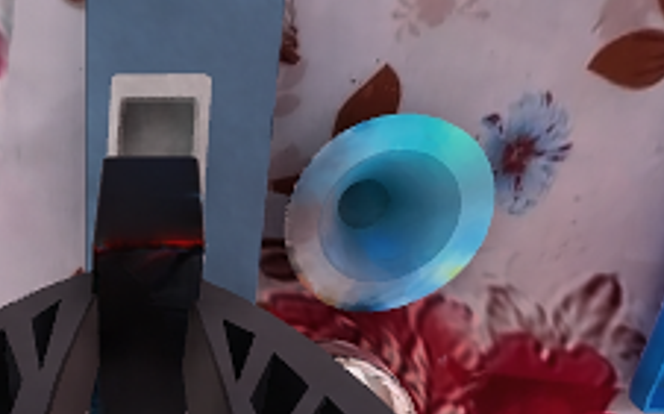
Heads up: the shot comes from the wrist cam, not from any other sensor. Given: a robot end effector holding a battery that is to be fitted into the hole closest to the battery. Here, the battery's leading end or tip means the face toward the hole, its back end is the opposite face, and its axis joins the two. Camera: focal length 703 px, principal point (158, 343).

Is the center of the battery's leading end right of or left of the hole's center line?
left
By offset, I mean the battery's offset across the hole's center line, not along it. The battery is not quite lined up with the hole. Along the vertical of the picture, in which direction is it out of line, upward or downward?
Downward
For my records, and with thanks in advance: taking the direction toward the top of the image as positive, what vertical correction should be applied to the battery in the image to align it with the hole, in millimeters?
+4 mm
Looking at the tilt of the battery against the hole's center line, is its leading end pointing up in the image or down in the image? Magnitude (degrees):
up, 21.6 degrees
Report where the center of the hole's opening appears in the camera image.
(152, 193)
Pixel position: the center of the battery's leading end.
(142, 253)
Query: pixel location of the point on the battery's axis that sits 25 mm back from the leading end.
(140, 343)
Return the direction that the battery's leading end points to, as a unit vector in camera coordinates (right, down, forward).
[0.00, -0.69, 0.72]
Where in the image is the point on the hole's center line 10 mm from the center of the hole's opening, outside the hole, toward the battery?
(153, 201)
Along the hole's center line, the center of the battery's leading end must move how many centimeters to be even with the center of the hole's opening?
Unclear from nearly end-on: about 3.2 to 5.1 cm. A side view would help.
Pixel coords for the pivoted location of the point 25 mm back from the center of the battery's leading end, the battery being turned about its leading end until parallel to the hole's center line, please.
(143, 294)
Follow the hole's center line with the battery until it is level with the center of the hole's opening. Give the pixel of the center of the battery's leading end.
(142, 211)
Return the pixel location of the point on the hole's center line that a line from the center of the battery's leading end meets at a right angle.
(155, 232)
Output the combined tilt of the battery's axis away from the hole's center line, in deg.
21.7 degrees
